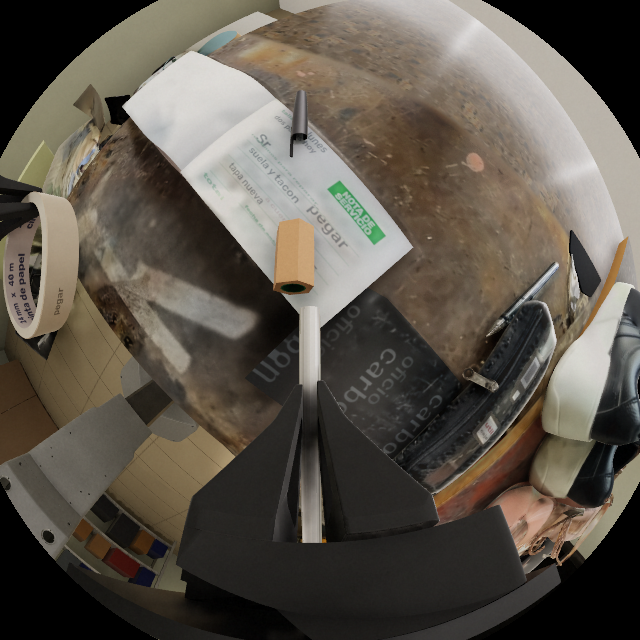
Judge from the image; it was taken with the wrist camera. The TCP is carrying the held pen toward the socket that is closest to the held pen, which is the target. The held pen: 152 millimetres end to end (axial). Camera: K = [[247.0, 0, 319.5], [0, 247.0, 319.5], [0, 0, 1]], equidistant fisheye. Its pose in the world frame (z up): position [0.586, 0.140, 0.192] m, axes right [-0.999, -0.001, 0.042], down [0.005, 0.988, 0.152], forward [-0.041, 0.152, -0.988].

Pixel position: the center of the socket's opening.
(293, 288)
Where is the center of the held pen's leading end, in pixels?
(309, 309)
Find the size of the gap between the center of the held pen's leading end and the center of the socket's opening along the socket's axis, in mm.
10.2
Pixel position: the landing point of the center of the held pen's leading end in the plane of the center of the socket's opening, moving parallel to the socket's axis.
(309, 289)
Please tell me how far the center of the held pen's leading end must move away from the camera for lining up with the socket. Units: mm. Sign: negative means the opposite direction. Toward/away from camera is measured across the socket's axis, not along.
-1.9
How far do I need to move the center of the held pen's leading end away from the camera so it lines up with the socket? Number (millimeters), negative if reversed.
-1.9
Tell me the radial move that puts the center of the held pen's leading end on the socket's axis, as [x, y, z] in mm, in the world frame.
[8.3, -0.8, 2.0]
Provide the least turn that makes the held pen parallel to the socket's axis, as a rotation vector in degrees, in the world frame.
[0, 0, 0]
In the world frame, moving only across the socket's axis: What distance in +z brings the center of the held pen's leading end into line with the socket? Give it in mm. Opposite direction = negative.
+2.0
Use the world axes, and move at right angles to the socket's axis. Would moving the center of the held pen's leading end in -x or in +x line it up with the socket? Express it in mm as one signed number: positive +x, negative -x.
+8.3
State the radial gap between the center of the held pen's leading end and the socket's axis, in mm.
8.6
